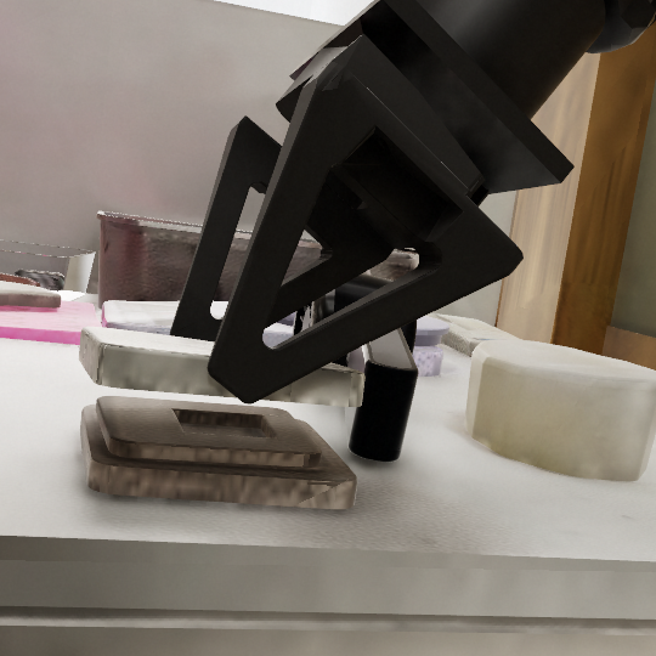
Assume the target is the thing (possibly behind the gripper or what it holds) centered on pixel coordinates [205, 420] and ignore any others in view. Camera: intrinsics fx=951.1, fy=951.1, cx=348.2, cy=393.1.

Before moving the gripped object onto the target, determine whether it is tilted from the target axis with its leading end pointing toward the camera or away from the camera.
Toward
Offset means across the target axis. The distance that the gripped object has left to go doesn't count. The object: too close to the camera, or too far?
Too close
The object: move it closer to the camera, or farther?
Farther
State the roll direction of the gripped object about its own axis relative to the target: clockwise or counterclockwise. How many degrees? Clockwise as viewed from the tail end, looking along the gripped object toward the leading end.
3.6° counterclockwise
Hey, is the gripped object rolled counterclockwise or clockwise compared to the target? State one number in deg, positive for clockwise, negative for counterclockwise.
-3.6
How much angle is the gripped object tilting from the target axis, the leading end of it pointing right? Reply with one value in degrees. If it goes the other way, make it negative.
0.7
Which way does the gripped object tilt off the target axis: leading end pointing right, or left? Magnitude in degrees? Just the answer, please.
0.7° right
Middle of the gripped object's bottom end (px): (219, 380)
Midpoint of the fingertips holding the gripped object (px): (203, 367)
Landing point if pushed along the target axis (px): (213, 440)
